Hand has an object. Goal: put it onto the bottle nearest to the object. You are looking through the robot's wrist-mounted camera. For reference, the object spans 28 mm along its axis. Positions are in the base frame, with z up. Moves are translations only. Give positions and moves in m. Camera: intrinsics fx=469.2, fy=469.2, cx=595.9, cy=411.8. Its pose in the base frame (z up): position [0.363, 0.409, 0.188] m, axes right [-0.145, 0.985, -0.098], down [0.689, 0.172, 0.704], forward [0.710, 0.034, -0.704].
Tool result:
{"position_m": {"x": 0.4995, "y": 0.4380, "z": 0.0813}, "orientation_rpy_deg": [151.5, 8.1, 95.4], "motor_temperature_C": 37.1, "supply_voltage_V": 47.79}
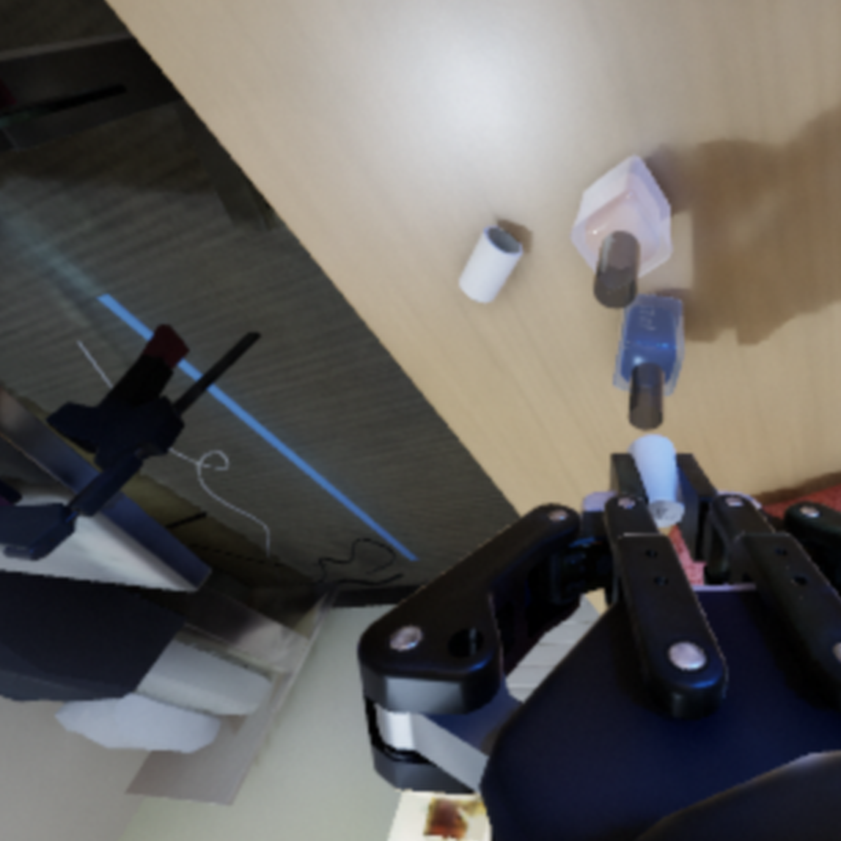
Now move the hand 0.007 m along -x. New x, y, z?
{"x": 0.4925, "y": 0.4380, "z": 0.0813}
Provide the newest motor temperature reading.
37.1 C
